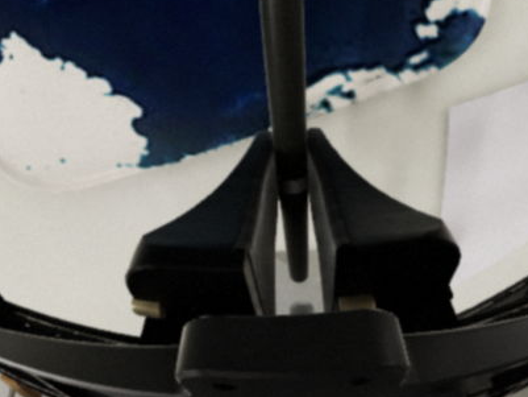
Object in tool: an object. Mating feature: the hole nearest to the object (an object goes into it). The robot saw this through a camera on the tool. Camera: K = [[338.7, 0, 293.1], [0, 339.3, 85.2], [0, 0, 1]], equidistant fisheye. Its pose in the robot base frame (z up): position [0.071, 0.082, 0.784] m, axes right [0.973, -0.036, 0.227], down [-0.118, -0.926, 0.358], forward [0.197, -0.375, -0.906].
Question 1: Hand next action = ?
Move the object 3 mm further from the camera. Then slide it straight in.
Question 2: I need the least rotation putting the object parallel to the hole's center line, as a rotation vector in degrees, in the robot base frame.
[-1, 0, -1]
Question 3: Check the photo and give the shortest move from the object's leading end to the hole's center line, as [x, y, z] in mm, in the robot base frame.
[0.9, 0.0, -2.4]
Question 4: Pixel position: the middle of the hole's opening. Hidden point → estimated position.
(301, 310)
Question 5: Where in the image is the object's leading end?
(299, 279)
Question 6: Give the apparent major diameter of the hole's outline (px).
25 px
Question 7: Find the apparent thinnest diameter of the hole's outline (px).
20 px
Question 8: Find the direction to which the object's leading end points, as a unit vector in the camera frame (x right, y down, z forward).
[0.05, 0.92, 0.39]
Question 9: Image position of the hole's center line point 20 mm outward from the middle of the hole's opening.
(300, 290)
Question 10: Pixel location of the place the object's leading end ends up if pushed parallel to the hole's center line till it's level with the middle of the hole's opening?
(301, 314)
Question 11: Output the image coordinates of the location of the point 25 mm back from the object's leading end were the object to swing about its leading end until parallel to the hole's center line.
(297, 242)
